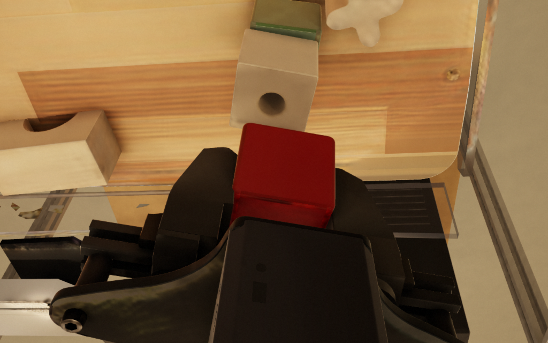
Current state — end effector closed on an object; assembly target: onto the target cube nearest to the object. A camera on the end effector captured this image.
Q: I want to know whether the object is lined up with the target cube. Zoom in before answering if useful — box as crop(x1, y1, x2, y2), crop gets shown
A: crop(170, 60, 410, 300)
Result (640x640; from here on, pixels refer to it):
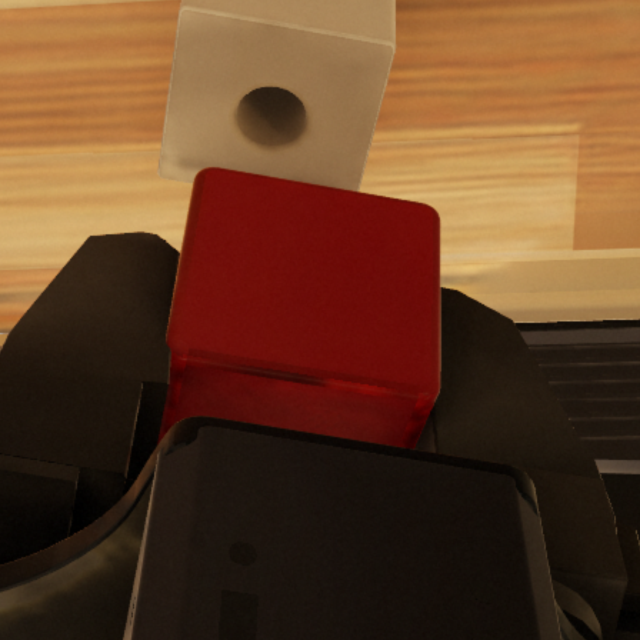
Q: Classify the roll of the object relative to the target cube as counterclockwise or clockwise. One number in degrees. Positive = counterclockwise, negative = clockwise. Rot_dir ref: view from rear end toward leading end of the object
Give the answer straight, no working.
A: -1
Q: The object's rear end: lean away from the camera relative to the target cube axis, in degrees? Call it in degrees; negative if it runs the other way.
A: 9
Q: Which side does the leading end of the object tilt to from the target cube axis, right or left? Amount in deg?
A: right, 1 degree
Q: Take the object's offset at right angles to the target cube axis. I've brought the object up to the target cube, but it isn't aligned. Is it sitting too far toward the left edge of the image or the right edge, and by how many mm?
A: The right edge, 5.2 mm
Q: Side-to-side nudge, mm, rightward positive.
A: -5.2 mm
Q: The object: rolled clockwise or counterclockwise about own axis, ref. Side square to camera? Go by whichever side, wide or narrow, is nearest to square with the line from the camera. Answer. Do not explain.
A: clockwise
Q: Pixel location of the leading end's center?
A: (297, 264)
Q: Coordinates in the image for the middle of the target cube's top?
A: (271, 115)
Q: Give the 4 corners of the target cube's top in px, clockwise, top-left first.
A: (178, 6), (398, 44), (356, 214), (155, 180)
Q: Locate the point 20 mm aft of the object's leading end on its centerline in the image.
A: (286, 392)
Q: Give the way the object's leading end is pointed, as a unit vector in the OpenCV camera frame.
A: [0.07, -0.75, 0.66]
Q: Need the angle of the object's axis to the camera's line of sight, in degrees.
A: 48 degrees
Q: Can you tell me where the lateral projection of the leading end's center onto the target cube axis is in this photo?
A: (256, 261)
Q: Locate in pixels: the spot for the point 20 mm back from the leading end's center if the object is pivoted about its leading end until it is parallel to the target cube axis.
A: (289, 374)
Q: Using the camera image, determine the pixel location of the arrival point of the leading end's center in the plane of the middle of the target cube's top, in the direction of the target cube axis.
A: (307, 118)
